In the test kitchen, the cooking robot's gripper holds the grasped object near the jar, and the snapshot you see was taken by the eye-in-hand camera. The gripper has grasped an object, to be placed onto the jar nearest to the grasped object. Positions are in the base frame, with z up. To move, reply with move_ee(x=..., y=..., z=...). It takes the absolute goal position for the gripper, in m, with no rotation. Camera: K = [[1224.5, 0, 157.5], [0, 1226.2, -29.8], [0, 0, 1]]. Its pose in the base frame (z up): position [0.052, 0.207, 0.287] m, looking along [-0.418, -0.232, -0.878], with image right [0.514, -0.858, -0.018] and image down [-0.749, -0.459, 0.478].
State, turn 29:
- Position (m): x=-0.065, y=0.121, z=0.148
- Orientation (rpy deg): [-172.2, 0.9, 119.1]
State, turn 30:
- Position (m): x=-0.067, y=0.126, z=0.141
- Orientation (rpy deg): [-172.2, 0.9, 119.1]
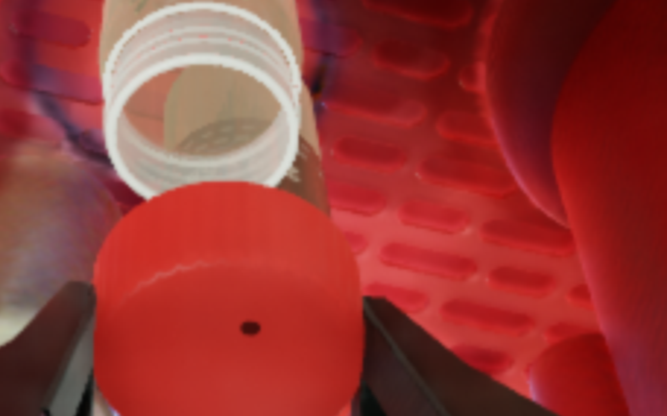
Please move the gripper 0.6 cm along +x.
move_ee(x=-0.061, y=0.126, z=0.141)
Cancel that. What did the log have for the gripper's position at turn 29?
x=-0.065, y=0.121, z=0.148
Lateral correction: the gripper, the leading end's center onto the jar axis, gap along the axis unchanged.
move_ee(x=-0.061, y=0.134, z=0.141)
